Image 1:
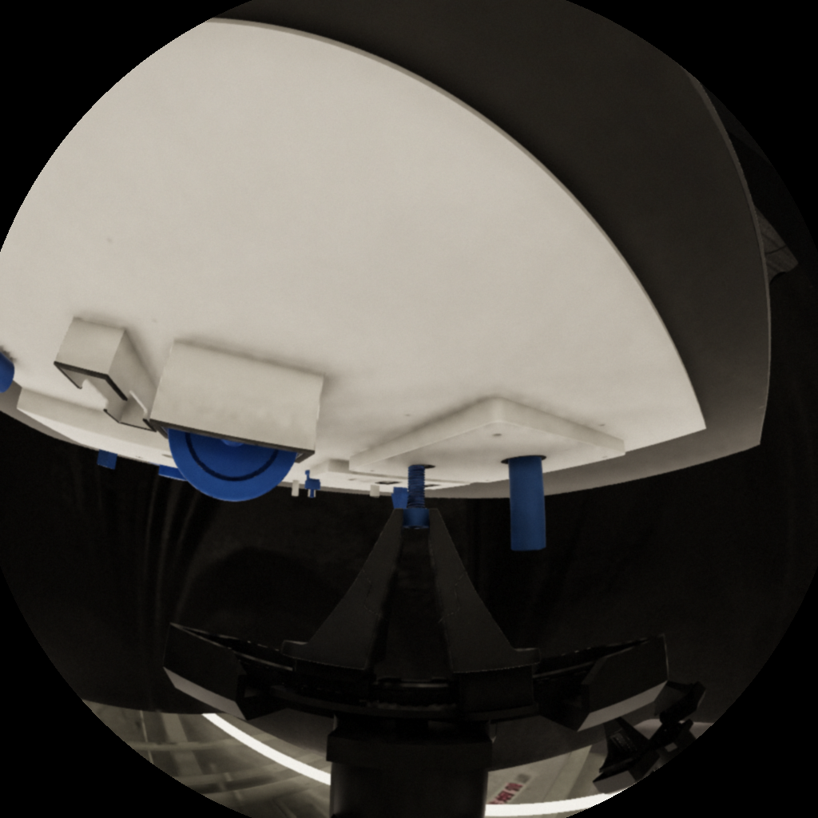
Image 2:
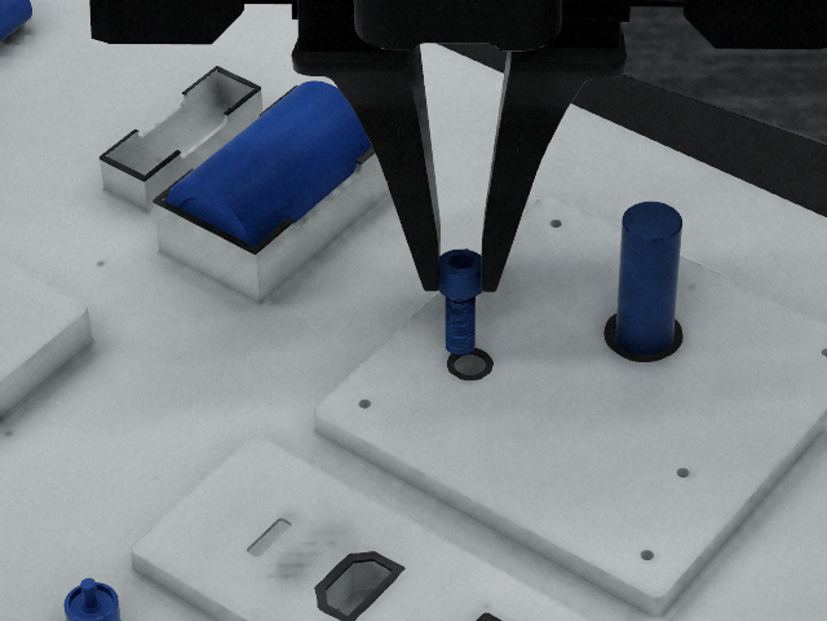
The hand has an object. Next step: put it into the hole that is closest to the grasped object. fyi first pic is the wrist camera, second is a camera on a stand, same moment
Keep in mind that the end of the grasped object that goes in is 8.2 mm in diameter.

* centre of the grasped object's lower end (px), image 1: (416,467)
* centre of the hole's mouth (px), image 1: (422,466)
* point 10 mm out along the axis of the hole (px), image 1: (422,486)
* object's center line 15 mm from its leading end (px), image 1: (416,498)
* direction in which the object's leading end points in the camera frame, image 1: [0.01, -0.88, 0.47]
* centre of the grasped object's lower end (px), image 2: (460,347)
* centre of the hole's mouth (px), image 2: (470,363)
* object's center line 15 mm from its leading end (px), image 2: (460,302)
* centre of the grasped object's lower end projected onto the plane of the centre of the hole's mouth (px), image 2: (460,350)
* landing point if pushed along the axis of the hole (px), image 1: (416,465)

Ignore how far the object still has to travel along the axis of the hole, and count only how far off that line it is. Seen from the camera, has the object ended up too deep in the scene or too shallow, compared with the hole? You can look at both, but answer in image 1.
Too shallow

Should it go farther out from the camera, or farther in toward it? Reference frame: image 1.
Farther out from the camera, 5.0 mm.

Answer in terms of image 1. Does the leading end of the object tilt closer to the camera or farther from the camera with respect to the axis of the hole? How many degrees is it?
8° farther

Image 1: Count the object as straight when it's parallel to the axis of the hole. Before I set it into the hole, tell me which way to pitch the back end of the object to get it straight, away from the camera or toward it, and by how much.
Away from the camera by 8°
